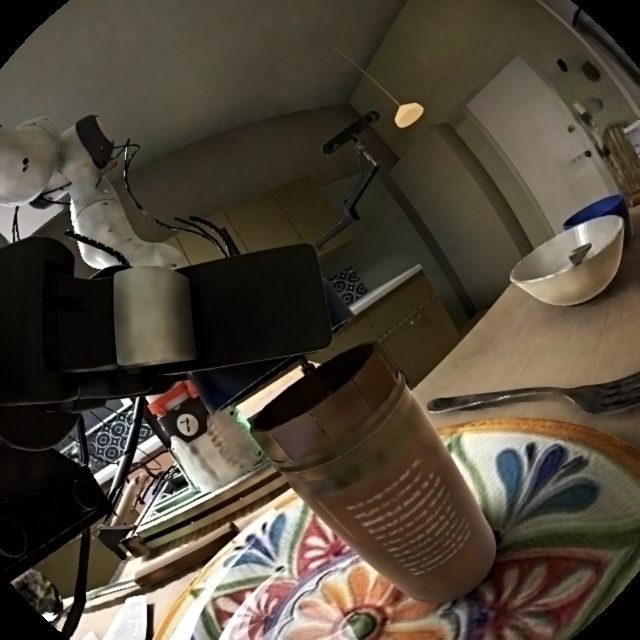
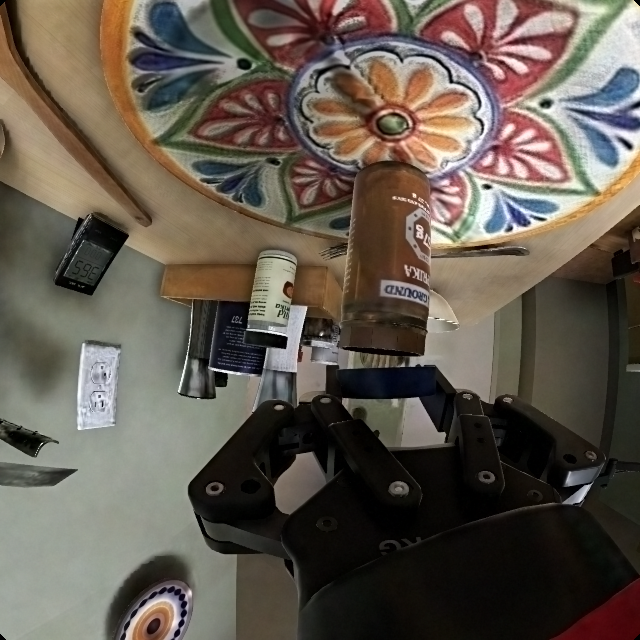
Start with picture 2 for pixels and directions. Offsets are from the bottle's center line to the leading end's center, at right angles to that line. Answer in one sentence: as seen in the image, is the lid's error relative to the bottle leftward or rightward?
Its error is rightward.

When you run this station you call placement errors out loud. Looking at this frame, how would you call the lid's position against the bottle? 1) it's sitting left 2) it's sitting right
2

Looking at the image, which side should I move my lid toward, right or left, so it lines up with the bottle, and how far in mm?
Left, 3.5 mm

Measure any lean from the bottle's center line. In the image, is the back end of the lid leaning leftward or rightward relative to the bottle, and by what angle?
Rightward, 7.3°

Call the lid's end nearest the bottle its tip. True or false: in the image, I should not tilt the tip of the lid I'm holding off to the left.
True

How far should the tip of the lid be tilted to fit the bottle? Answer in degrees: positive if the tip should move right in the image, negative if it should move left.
+7.3°

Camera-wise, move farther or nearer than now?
Farther

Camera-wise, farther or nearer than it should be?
Nearer

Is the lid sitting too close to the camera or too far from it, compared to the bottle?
Too close
